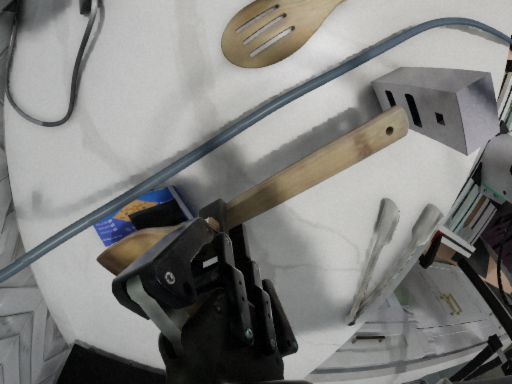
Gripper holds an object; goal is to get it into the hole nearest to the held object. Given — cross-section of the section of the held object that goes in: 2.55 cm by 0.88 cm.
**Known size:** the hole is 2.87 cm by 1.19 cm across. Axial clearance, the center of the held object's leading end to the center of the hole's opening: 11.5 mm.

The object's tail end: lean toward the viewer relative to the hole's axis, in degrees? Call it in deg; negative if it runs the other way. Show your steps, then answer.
If it were straight, the object would be seen about 63° from end-on
It's seen about 63° from end-on
Its tail end leans 63 - 63 = 0°
So: 0
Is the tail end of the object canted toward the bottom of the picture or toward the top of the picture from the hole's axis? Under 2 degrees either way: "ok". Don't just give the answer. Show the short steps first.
Leading end at (405, 117)
50 mm back along its center line: (352, 147)
If it were straight, that would be at (352, 147)
The difference has a component of 0.1 px toward the top of the picture
At about 1.39 px/mm, that's 0.1 / 1.39 = 0.1 mm
Its tail end leans asin(0.1 / 50) = 0° that way
So: ok
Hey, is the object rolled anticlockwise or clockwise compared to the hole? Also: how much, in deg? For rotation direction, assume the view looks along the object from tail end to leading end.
clockwise, 13 degrees
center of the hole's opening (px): (413, 110)
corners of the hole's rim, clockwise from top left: (403, 93), (412, 94), (422, 128), (414, 125)
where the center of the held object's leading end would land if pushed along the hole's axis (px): (416, 111)
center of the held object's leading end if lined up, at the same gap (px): (403, 116)
